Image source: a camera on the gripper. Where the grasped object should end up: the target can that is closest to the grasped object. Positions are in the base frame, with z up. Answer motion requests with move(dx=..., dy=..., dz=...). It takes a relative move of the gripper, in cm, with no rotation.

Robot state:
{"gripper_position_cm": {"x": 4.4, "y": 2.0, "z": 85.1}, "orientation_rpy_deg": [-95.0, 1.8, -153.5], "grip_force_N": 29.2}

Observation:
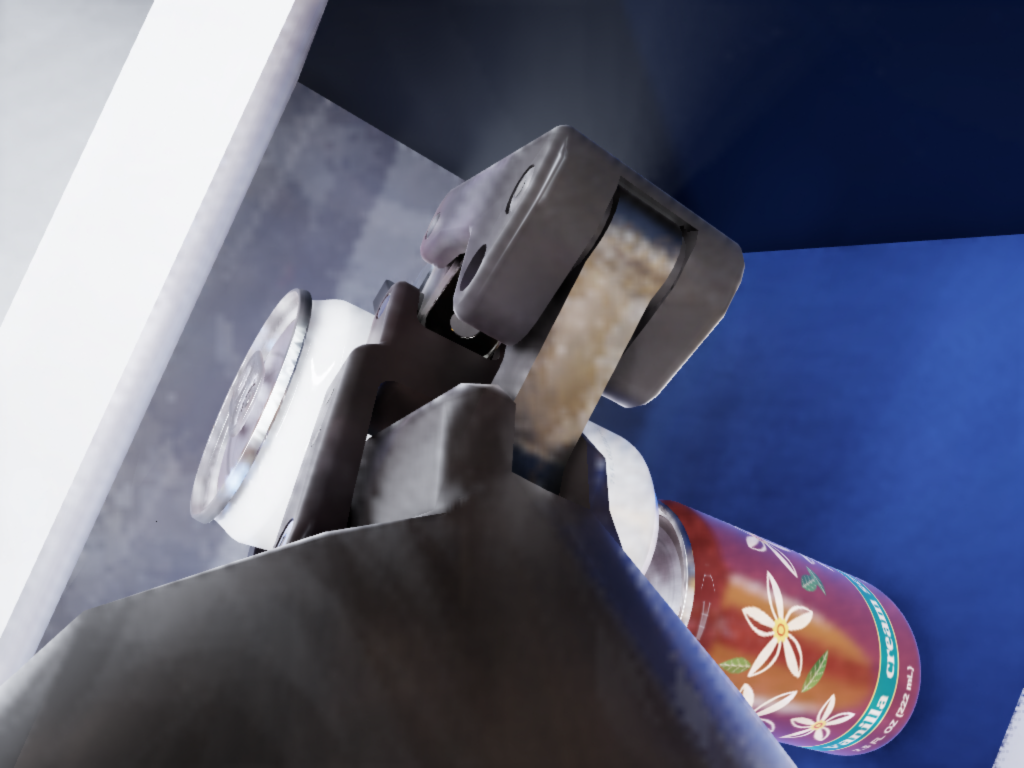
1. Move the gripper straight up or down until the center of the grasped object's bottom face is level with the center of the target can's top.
move(dx=0.0, dy=0.0, dz=-0.3)
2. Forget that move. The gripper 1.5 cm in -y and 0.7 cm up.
move(dx=0.0, dy=-1.5, dz=0.7)
